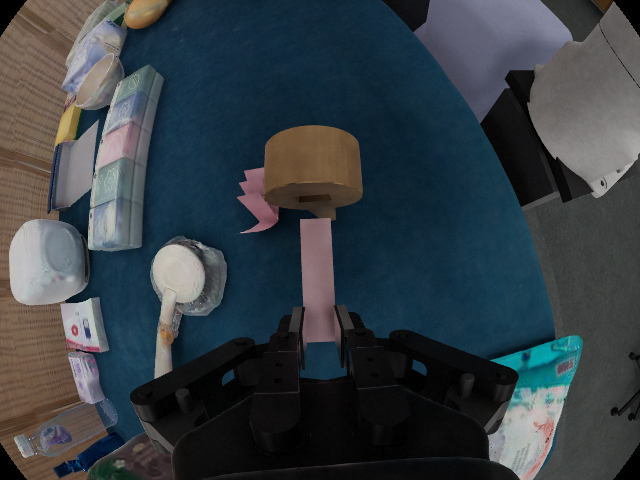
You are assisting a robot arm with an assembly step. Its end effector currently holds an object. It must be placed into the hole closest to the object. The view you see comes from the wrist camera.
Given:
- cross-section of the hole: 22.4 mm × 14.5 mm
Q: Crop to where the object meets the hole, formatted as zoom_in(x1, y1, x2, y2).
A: zoom_in(240, 160, 410, 330)
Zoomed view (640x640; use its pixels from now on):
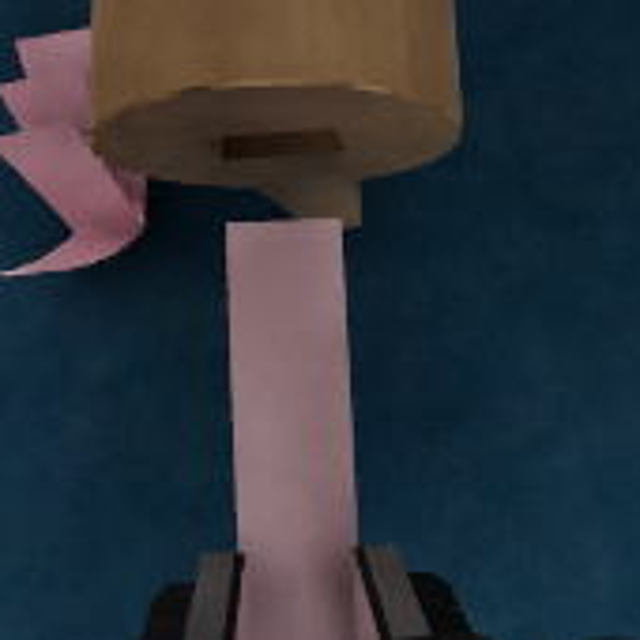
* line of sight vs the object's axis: 75°
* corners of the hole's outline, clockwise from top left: (201, 139), (335, 128), (346, 151), (222, 160)
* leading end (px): (284, 229)
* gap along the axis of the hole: 14.2 mm
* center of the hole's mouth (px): (275, 145)
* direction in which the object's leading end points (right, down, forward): [-0.05, -0.98, 0.19]

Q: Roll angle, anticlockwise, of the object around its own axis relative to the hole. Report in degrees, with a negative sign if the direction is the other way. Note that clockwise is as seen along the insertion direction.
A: -10
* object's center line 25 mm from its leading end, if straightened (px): (287, 377)
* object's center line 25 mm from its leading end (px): (290, 376)

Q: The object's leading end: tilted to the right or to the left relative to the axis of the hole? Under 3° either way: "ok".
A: ok
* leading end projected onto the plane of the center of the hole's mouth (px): (281, 148)
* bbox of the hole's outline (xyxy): [201, 128, 346, 160]

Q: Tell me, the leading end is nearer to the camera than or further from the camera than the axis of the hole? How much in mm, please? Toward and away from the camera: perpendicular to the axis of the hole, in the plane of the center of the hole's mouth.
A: Can't tell exactly from this view: somewhere between 3.0 mm nearer and 7.0 mm further. A closer look or another angle would help.

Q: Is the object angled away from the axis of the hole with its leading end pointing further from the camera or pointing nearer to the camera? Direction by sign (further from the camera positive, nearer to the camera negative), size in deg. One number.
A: +4

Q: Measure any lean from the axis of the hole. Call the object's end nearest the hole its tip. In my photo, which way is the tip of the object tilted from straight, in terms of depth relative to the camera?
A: Away from the camera
